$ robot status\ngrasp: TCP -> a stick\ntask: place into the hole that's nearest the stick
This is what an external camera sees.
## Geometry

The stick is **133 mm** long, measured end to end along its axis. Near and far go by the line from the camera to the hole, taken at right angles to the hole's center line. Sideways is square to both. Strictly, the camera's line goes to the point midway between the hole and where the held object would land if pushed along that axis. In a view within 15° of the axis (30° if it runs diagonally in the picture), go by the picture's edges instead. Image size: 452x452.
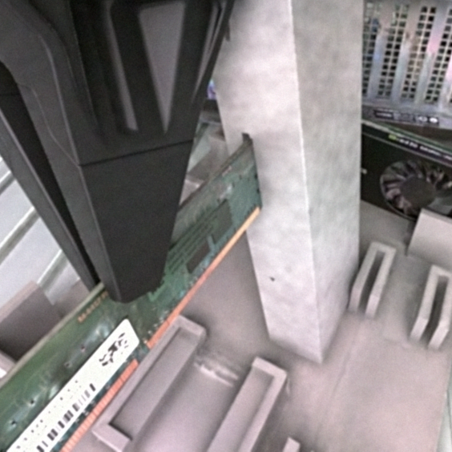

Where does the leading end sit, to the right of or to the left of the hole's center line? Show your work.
Leading end at [256, 174], hole at [252, 169]
Gap along the axis ≈ 0.6 mm
Pushed straight in, it lands at [257, 173]
Its miss has a component of 6.4 px to the right
Scale that way ≈ 2.87 px/mm
Offset = 6.4 / 2.87 = 2.2 mm
Answer: Right
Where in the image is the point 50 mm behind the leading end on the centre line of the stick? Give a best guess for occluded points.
[155, 286]
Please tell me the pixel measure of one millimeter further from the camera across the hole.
1.8
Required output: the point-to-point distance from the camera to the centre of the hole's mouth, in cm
14.7 cm
